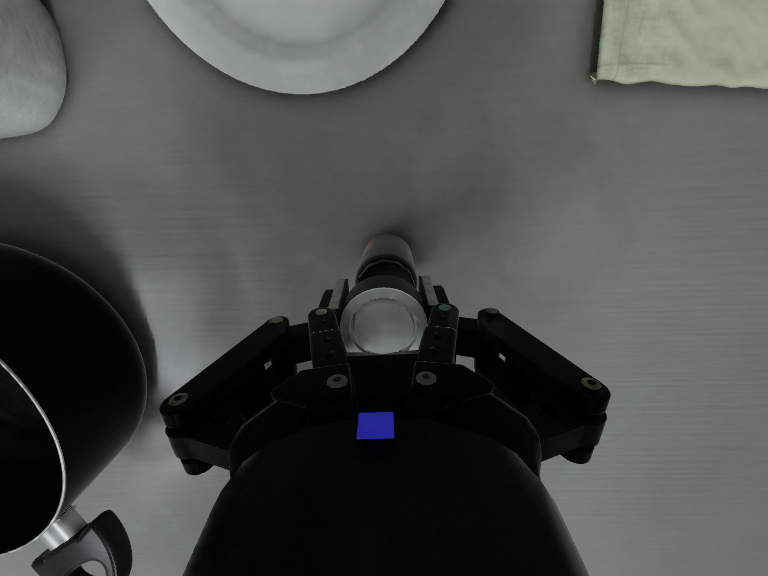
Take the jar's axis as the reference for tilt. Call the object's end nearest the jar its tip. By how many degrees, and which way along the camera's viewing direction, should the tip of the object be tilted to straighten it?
5° away from the camera
